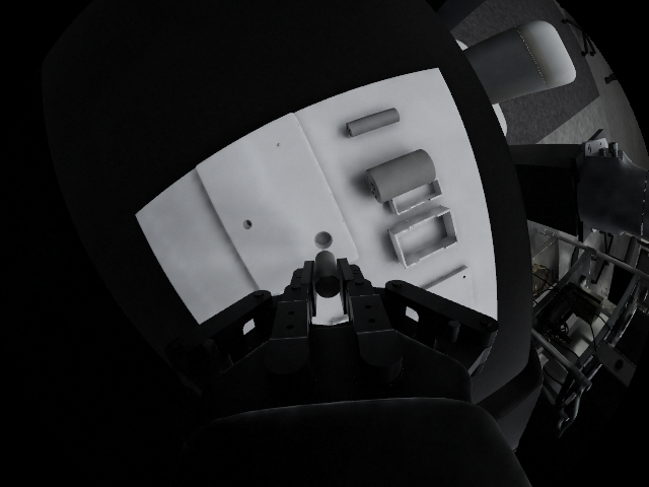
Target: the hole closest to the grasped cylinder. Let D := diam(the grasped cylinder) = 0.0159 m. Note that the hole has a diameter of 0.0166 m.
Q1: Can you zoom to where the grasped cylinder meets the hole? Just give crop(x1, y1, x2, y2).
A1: crop(270, 200, 380, 310)
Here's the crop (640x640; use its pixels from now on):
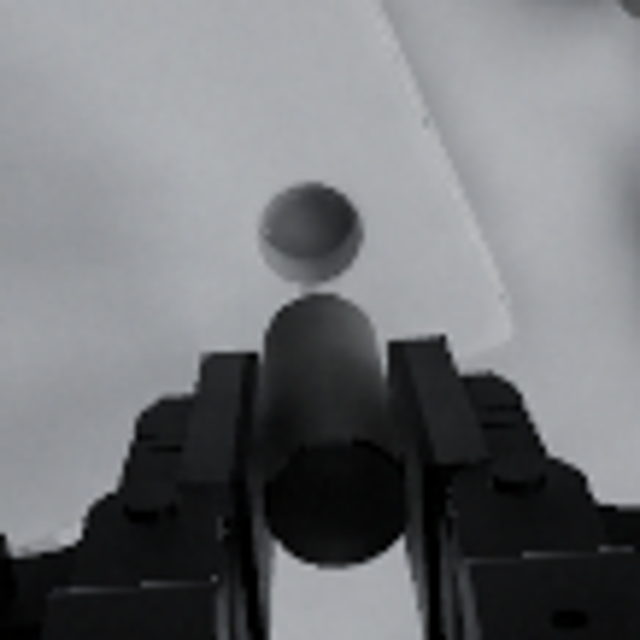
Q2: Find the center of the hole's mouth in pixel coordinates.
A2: (309,235)
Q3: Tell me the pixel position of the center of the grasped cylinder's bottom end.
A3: (320,346)
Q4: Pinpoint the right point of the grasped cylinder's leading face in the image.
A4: (376,339)
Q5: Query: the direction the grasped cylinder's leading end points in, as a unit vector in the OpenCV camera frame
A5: [-0.04, -0.28, 0.96]
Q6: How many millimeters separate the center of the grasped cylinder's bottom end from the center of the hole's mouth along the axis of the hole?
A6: Hard to tell at this size: probably 27 to 50 mm. A closer look would settle it.
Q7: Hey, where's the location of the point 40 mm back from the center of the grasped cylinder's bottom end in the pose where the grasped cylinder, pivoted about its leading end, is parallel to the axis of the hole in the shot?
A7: (333,472)
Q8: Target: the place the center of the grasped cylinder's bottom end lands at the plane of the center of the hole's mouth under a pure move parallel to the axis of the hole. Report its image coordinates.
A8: (312,278)
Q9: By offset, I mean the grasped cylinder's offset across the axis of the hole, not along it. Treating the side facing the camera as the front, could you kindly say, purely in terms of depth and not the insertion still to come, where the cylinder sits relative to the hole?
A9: Behind it
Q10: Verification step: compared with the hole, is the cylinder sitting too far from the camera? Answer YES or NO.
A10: YES
